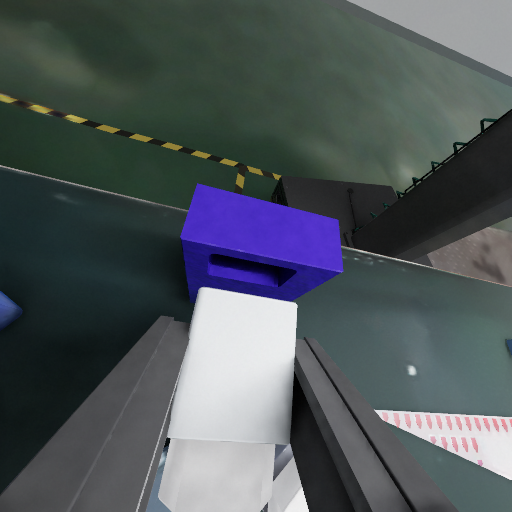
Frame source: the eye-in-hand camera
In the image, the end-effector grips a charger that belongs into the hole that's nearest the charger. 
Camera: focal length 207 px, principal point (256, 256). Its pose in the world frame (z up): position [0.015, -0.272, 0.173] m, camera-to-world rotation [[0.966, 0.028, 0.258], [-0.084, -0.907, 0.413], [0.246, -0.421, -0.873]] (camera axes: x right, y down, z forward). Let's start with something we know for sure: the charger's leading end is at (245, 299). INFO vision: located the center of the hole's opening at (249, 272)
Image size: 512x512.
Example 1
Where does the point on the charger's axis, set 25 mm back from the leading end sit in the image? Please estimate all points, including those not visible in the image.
(235, 367)
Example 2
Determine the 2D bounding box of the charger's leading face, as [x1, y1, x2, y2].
[199, 285, 300, 309]
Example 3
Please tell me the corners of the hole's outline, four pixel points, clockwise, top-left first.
(209, 252), (299, 270), (278, 287), (207, 274)
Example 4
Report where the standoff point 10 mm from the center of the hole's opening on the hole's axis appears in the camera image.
(246, 293)
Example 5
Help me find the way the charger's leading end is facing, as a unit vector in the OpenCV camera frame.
[0.13, -0.92, 0.38]
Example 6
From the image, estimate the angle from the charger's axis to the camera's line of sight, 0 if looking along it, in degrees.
80
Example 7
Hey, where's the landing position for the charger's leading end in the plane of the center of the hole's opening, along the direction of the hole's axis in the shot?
(249, 268)
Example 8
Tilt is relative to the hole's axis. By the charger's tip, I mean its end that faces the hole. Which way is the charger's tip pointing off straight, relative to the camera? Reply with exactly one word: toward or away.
toward
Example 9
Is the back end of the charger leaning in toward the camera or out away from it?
away
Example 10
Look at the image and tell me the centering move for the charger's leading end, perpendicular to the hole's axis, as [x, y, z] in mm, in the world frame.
[1.0, -0.2, -4.4]
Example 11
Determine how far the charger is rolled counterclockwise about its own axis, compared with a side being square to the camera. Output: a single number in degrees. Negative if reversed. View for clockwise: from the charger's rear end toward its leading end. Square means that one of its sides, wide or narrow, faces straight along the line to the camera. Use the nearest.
-9
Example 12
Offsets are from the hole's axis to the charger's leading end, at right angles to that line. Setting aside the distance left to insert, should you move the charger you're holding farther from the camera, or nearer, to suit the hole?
Farther
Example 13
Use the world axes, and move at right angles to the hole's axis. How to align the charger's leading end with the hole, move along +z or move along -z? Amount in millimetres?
4.4 mm -z
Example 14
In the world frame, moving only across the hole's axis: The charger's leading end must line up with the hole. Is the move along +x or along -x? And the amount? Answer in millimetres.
1.0 mm +x
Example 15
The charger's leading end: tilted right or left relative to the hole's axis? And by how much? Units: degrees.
1° right
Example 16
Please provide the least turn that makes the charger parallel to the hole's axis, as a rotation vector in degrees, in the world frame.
[-5, 1, 0]
